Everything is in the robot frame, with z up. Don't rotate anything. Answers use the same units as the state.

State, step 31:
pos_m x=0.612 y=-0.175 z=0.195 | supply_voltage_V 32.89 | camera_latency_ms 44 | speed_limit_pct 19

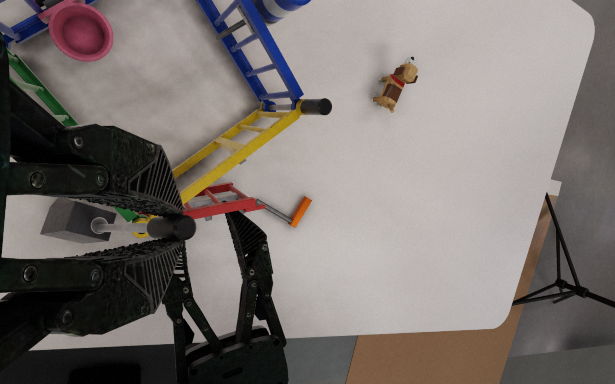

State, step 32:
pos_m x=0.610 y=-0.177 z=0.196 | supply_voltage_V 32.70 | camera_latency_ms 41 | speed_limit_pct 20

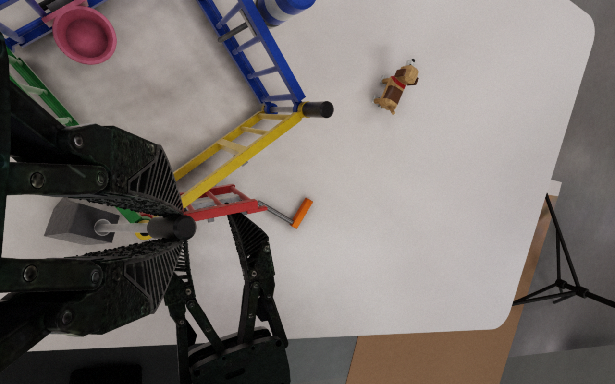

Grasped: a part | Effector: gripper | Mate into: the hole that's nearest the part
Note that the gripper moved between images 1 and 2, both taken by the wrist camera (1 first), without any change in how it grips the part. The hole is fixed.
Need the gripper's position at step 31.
x=0.612 y=-0.175 z=0.195
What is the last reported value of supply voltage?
32.70 V
